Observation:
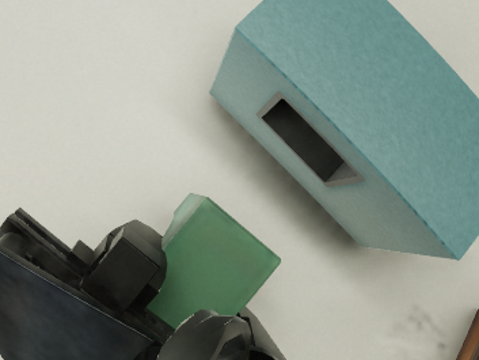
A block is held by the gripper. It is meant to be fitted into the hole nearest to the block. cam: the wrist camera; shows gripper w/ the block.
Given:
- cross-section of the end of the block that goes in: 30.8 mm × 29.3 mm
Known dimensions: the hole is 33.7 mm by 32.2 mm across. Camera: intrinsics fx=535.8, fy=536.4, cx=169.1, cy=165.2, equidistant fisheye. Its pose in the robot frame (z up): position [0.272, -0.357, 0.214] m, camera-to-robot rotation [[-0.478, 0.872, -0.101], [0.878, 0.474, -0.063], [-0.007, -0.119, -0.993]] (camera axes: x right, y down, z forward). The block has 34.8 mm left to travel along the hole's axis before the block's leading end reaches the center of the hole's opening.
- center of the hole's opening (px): (306, 144)
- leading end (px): (234, 223)
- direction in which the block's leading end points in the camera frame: [0.64, -0.77, 0.08]
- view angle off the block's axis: 86 degrees
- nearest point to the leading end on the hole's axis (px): (231, 222)
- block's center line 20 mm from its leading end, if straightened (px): (187, 270)
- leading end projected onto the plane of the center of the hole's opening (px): (310, 143)

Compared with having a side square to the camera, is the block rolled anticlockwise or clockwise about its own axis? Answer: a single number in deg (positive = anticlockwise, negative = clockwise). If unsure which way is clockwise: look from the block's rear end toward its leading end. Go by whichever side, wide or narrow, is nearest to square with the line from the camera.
-14

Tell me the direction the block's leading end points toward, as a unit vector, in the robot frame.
[-0.98, 0.19, 0.01]

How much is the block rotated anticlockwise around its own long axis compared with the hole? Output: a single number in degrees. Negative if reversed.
-7

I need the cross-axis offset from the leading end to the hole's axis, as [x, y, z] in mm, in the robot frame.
[-0.1, -0.5, -3.9]

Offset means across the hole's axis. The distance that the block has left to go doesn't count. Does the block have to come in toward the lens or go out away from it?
out

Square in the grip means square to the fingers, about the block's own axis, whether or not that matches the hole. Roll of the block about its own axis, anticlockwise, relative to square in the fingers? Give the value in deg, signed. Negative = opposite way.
0

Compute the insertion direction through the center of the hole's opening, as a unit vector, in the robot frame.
[-0.96, 0.28, 0.00]

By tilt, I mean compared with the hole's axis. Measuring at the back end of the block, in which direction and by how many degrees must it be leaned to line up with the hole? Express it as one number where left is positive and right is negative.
+5°

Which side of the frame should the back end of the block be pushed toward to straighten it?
Left

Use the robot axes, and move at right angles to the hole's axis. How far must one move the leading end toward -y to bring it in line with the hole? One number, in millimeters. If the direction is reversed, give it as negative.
1
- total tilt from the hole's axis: 5 degrees
